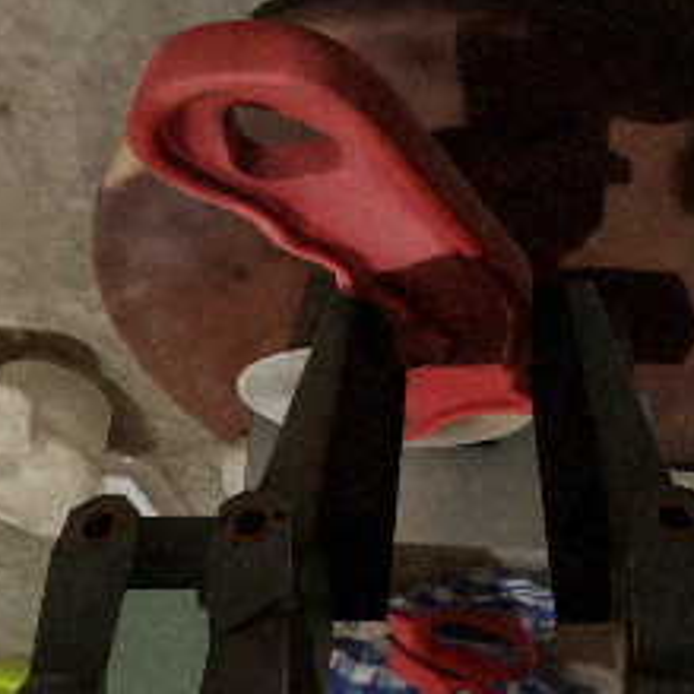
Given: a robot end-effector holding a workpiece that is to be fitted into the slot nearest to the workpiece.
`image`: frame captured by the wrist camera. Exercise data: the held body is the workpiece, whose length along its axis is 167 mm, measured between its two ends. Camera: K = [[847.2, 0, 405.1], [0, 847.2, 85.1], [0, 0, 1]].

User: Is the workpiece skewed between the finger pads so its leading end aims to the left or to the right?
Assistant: left
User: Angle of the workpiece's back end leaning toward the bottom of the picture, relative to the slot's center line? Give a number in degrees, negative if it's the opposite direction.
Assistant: -15
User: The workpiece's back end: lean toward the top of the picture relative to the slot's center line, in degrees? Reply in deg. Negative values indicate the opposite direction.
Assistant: 15
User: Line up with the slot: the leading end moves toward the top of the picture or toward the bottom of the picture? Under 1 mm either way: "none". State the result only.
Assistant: up
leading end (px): (397, 445)
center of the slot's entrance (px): (394, 439)
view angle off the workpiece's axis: 16 degrees
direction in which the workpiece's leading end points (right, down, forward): [0.08, 0.61, 0.79]
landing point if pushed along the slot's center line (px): (399, 445)
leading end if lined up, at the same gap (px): (393, 439)
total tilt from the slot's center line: 15 degrees
